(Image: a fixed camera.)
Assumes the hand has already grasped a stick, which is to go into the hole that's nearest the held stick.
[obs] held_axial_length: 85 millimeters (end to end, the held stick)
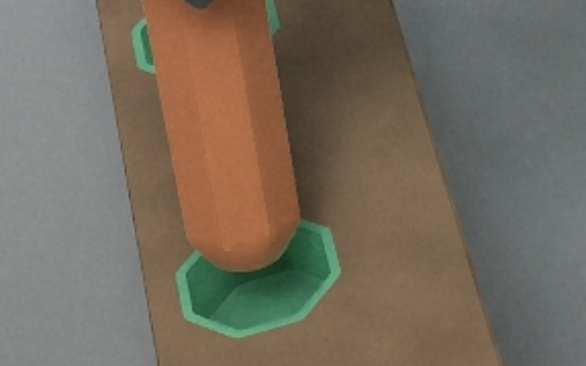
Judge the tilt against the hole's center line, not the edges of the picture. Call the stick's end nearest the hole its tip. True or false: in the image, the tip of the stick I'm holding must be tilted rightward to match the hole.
True
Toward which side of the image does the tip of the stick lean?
Left
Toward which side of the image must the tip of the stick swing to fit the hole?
Right
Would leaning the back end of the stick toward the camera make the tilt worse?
No
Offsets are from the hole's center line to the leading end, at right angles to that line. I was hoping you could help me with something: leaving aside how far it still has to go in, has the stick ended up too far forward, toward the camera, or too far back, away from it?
back
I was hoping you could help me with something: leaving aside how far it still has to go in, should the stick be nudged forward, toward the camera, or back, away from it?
forward
